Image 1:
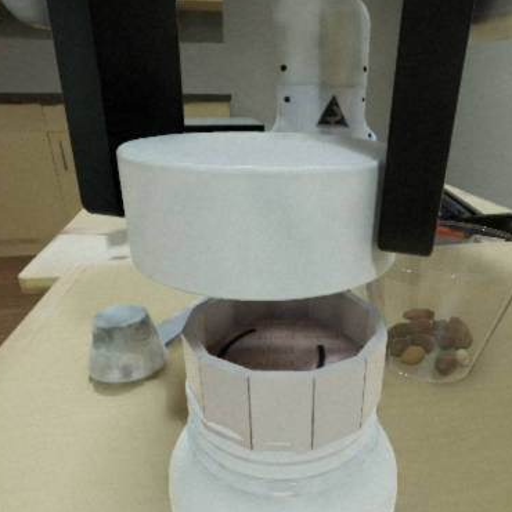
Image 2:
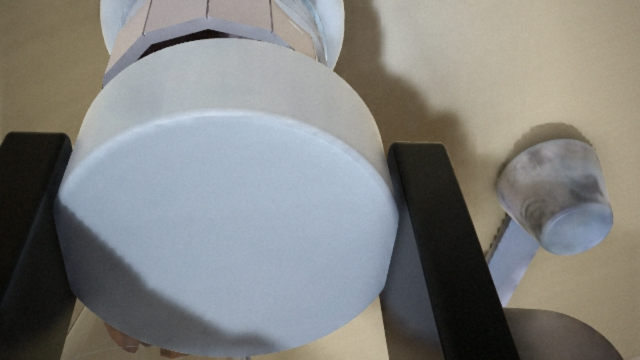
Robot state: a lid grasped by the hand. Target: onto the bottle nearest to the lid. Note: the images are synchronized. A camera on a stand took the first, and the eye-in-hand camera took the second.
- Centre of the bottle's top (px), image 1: (285, 319)
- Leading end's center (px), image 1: (265, 245)
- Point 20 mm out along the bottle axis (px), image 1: (284, 216)
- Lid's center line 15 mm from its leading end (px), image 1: (264, 156)
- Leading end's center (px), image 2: (234, 174)
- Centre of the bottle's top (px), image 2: (216, 124)
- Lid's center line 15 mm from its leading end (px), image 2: (231, 246)
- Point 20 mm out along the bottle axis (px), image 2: (212, 204)
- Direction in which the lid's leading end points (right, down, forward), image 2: [-0.08, -0.63, 0.77]
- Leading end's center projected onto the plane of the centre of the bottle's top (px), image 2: (235, 117)
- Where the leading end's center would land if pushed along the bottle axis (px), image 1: (267, 320)
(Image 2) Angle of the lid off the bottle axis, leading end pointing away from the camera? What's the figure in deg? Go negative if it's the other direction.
0
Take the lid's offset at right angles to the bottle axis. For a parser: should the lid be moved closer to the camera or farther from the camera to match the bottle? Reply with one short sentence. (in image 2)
It should be moved farther from the camera.
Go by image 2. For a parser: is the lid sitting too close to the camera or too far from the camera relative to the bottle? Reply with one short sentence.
It is too close to the camera.
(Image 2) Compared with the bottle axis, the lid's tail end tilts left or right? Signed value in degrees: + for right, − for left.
-1
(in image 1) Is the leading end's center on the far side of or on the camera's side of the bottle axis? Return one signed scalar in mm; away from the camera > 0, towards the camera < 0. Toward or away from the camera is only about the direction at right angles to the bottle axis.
-0.2
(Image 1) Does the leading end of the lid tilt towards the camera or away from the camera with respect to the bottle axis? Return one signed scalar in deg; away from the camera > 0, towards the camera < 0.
1
